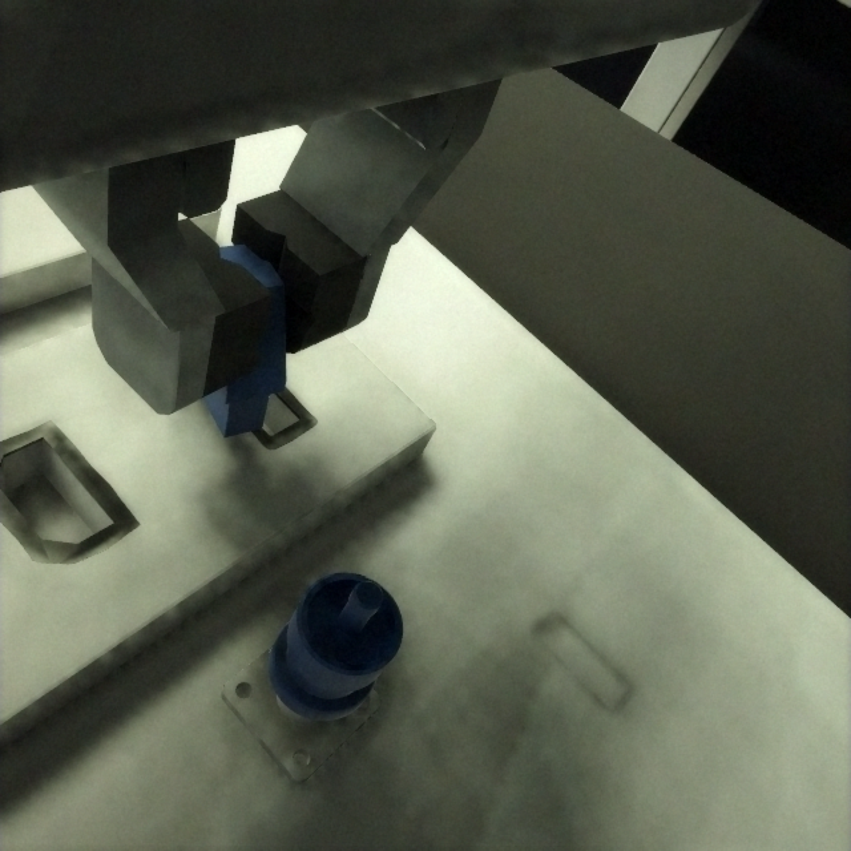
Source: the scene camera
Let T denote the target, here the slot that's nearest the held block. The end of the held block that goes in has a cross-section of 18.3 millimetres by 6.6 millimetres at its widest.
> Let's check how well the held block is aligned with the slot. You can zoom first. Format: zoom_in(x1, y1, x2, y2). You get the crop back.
zoom_in(60, 320, 360, 620)
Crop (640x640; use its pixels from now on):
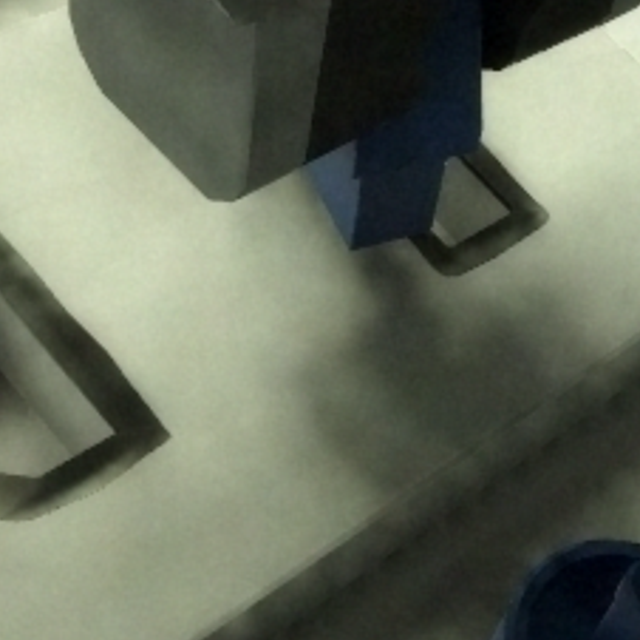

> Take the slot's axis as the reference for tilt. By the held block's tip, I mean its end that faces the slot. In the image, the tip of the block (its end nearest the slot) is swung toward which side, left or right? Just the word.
right

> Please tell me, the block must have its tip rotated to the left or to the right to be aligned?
To the left.

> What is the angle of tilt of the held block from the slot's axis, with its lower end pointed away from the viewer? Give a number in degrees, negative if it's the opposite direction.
-3

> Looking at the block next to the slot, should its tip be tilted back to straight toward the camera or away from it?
Its tip should be tilted back away from the camera.

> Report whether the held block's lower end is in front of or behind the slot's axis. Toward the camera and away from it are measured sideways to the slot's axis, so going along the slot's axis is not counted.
in front

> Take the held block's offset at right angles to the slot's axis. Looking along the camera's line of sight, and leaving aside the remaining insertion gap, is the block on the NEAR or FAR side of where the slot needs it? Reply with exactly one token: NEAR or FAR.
NEAR

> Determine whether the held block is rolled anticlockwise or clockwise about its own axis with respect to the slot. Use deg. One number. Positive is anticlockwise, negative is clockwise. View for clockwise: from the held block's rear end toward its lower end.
-16

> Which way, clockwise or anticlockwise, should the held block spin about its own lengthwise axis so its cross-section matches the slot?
anticlockwise
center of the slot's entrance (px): (406, 149)
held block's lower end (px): (342, 155)
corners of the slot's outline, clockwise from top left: (295, 89), (367, 56), (517, 210), (448, 249)
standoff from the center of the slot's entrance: 4 mm
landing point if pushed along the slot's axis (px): (334, 187)
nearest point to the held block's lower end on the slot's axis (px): (415, 118)
